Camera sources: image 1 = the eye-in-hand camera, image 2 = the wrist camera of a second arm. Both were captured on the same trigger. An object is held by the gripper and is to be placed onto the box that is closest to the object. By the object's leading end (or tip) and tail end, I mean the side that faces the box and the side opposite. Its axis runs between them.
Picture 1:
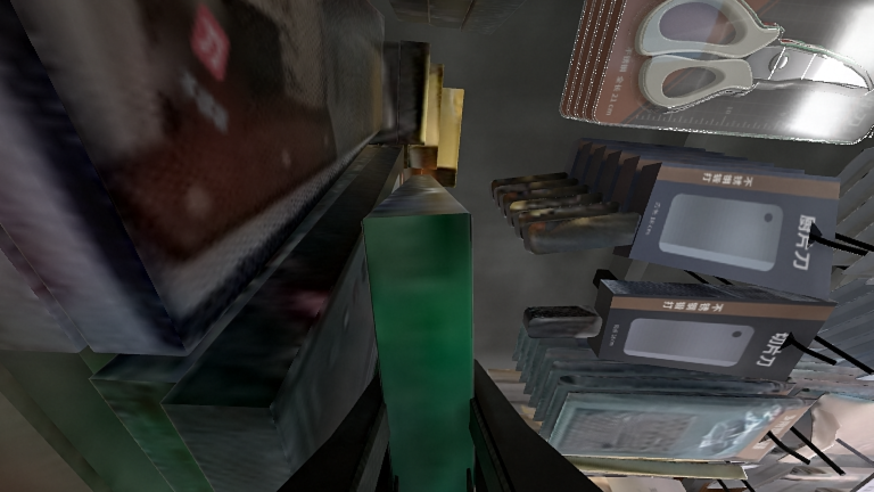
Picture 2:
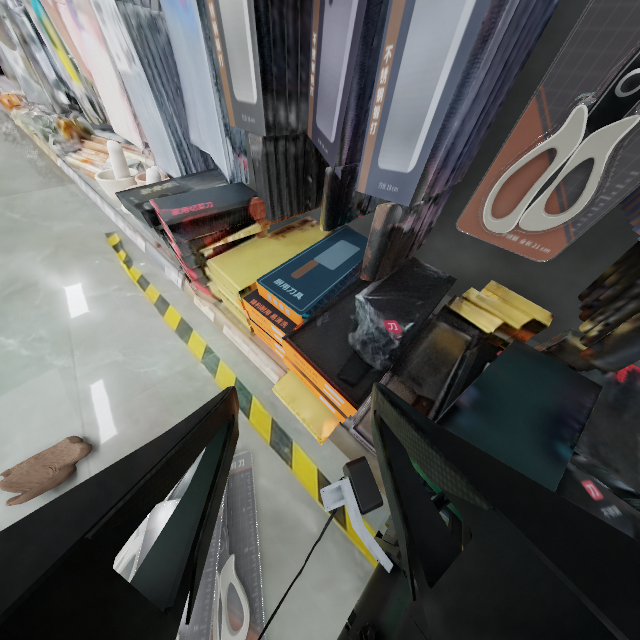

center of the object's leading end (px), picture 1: [410, 261]
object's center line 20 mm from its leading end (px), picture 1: [438, 259]
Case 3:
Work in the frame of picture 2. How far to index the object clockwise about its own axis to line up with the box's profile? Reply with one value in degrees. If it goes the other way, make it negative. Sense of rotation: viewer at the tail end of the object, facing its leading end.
-13
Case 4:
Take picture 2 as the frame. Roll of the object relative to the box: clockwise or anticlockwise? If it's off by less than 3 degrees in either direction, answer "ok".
clockwise
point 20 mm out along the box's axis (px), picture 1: [412, 262]
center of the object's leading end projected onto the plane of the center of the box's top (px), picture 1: [384, 260]
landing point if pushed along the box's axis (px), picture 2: [495, 423]
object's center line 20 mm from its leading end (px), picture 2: [516, 415]
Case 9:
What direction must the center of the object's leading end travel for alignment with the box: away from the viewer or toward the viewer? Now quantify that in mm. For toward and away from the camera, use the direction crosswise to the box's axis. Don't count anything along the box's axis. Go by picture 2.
away, 2 mm
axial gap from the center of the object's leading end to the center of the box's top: 18 mm
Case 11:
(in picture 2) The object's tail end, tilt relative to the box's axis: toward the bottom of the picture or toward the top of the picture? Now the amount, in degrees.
up, 7 degrees
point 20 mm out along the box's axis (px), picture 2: [507, 420]
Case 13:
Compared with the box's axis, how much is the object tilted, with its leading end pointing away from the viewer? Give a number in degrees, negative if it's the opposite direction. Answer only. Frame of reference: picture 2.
2
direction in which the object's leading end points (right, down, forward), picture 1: [-1.00, 0.06, -0.03]
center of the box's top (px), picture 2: [496, 422]
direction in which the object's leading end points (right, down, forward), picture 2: [-0.01, 0.69, 0.73]
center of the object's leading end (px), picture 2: [505, 420]
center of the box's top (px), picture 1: [384, 260]
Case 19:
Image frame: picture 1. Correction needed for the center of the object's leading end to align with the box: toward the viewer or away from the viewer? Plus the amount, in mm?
away, 2 mm
